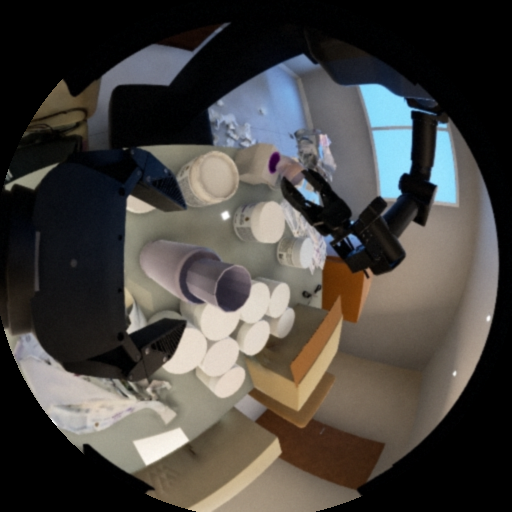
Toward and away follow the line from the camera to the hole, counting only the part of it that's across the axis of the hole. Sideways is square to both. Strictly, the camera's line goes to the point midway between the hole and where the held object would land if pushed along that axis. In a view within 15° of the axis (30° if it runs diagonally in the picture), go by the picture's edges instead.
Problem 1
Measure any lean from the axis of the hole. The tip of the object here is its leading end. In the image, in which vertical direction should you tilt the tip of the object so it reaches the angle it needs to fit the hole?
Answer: Down
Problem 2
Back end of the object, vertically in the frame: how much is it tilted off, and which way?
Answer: 28°, down
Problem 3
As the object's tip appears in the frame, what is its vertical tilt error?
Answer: Tip tilted up
